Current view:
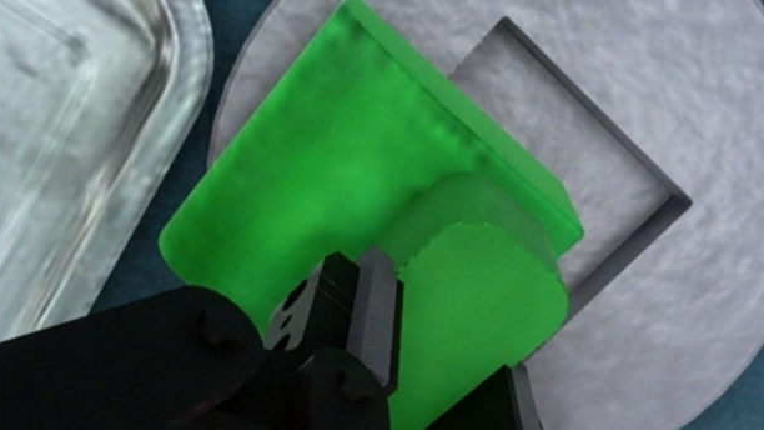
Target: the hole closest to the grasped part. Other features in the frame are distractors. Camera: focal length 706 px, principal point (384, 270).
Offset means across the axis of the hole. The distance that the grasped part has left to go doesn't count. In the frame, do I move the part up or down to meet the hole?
down
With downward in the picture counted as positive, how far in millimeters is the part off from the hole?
-5 mm
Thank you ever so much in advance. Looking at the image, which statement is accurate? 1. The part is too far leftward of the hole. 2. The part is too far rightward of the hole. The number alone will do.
1
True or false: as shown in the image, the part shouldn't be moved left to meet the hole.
True
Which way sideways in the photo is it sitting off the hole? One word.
left
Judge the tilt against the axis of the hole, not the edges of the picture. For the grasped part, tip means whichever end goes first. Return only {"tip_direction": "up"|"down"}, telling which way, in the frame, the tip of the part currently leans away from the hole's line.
{"tip_direction": "up"}
